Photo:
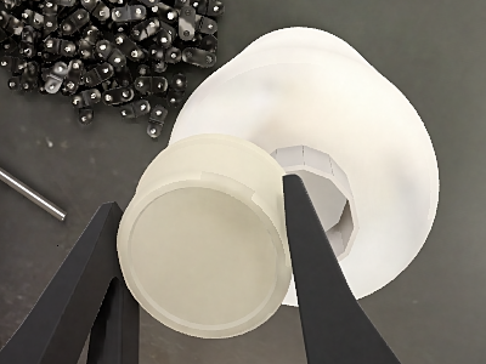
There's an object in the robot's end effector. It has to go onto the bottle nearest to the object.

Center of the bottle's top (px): (299, 219)
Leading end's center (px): (217, 209)
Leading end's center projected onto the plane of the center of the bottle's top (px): (227, 181)
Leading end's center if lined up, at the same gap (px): (300, 253)
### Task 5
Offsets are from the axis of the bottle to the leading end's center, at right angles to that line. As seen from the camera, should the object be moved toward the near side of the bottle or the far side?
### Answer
far
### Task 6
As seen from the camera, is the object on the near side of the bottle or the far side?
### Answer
near
